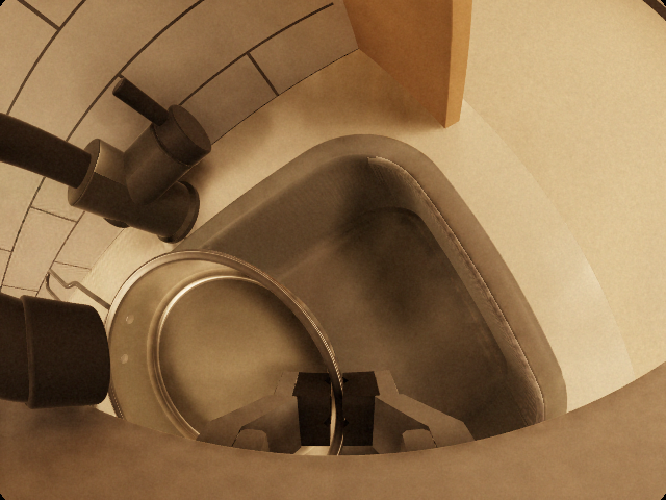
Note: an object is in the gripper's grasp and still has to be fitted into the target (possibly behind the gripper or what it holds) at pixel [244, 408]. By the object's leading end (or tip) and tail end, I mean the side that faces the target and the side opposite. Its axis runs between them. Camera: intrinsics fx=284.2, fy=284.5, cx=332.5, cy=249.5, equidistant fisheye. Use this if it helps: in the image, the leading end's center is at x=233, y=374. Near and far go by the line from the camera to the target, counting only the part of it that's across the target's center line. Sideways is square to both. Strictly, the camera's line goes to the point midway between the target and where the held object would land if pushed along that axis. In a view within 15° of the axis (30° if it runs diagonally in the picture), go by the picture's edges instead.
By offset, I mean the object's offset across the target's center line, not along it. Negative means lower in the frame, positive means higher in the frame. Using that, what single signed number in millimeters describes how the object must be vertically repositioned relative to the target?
-15.7 mm
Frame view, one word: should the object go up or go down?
down
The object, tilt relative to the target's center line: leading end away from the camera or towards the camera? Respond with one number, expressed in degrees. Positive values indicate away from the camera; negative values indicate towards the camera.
7
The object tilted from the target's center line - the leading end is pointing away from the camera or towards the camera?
away
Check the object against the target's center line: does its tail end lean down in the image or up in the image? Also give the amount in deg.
down, 9°
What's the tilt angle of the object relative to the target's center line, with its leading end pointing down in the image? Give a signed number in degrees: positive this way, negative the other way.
-9
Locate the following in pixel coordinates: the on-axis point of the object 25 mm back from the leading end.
x=202, y=394
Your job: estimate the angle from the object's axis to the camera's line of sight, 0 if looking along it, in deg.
32°
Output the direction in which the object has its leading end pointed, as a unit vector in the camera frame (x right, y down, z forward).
[0.10, 0.11, 0.99]
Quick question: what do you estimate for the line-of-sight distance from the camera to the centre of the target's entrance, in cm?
13.4 cm
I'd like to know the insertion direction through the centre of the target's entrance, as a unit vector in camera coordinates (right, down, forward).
[0.28, 0.19, 0.94]
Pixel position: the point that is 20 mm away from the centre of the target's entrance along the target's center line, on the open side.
x=217, y=422
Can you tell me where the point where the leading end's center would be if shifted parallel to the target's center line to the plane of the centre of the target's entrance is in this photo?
x=244, y=370
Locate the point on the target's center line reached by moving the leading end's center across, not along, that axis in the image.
x=234, y=414
